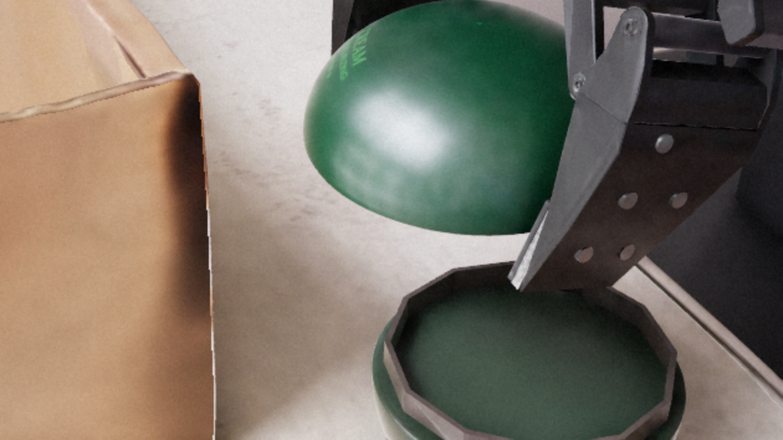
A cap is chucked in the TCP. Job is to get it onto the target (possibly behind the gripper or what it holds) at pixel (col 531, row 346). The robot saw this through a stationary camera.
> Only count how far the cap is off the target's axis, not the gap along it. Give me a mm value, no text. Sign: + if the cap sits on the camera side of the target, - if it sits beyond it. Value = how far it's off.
-14
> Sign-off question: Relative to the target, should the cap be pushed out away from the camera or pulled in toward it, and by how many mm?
In toward the camera, 14 mm
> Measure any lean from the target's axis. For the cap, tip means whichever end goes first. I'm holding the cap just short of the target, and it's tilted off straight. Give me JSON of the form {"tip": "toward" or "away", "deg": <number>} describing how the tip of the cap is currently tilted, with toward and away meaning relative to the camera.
{"tip": "away", "deg": 3}
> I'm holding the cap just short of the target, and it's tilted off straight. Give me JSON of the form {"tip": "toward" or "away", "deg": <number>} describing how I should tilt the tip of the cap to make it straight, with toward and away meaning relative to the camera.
{"tip": "toward", "deg": 3}
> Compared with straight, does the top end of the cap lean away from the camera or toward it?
toward
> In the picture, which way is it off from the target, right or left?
left
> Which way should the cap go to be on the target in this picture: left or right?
right
